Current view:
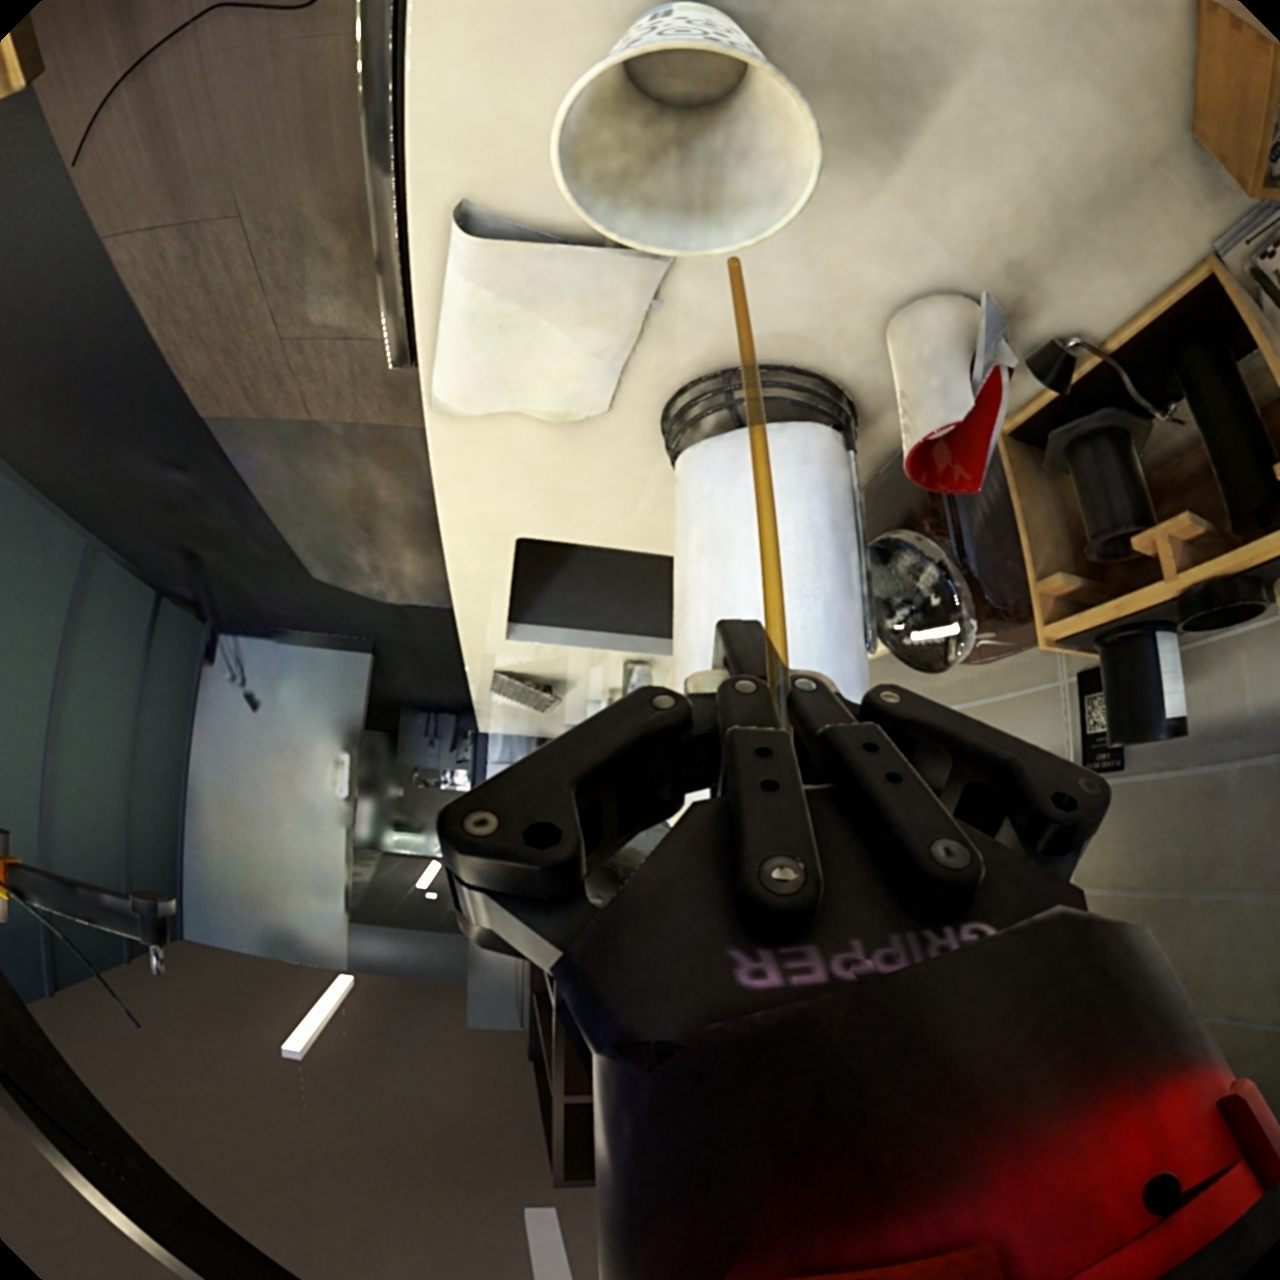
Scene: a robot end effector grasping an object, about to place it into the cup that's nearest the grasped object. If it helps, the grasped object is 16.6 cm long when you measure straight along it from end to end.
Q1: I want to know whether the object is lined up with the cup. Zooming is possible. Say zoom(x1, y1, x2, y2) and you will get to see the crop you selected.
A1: zoom(400, 0, 960, 560)
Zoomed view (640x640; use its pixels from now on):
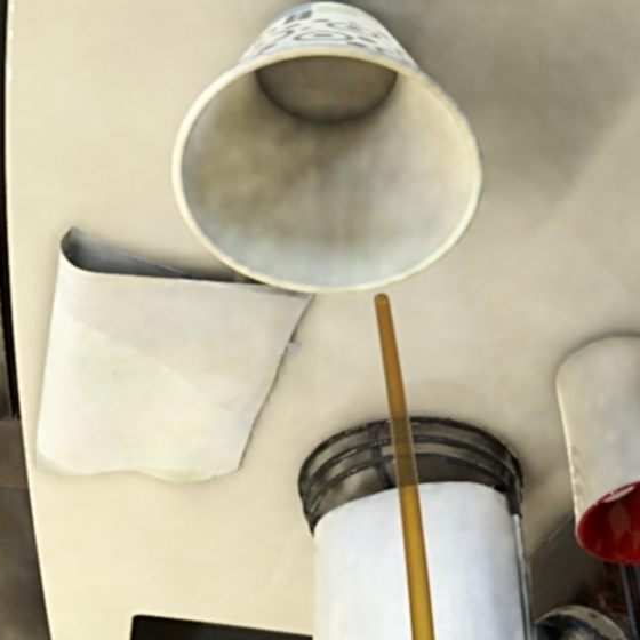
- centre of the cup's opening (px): (329, 182)
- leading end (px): (381, 297)
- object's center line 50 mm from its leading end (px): (397, 406)
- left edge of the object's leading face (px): (373, 298)
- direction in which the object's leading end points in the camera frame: [0.01, -0.94, 0.34]
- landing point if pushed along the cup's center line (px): (378, 267)
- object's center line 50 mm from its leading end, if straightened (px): (390, 416)
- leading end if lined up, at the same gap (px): (330, 210)

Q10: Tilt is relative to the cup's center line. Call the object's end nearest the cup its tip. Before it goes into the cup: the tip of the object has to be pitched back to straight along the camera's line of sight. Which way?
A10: Toward the lens

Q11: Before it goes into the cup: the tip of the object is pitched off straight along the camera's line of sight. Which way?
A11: Away from the lens

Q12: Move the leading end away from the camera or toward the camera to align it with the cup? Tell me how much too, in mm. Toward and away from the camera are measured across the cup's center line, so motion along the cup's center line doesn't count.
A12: toward, 33 mm
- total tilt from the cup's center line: 5°
